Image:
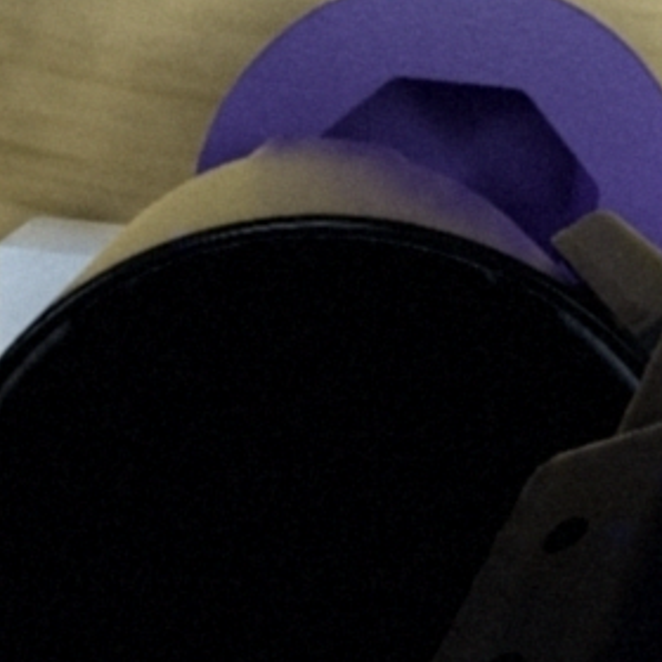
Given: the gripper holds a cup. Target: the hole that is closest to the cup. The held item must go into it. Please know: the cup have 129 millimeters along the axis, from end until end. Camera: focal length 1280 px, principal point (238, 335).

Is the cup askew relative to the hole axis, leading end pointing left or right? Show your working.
Leading end at (319, 270)
50 mm back along its center line: (319, 352)
If it were straight, that would be at (297, 351)
The difference has a component of 22.1 px right
At about 6.6 px/mm, that's 22.1 / 6.6 = 3.3 mm
Its back end leans asin(3.3 / 50) = 4° that way, so its leading end points left
=> left

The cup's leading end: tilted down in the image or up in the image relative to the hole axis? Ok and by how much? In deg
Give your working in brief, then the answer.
Leading end at (319, 270)
50 mm back along its center line: (319, 352)
If it were straight, that would be at (297, 351)
The difference has a component of 1.0 px down in the image
At about 6.29 px/mm, that's 1.0 / 6.29 = 0.2 mm
Its back end leans asin(0.2 / 50) = 0° that way
=> 0°

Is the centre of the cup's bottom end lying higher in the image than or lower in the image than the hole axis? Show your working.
Leading end at (319, 270), hole at (437, 233)
Gap along the axis ≈ 19.9 mm
Pushed straight in, it lands at (326, 247)
Its miss has a component of 16.5 px down in the image
Scale that way ≈ 4.85 px/mm
Offset = 16.5 / 4.85 = 3.4 mm
=> lower
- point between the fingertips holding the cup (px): (306, 486)
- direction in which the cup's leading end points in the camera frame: [0.06, -0.30, 0.95]
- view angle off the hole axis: 12°
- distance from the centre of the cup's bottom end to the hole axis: 22.5 mm
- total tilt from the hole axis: 4°
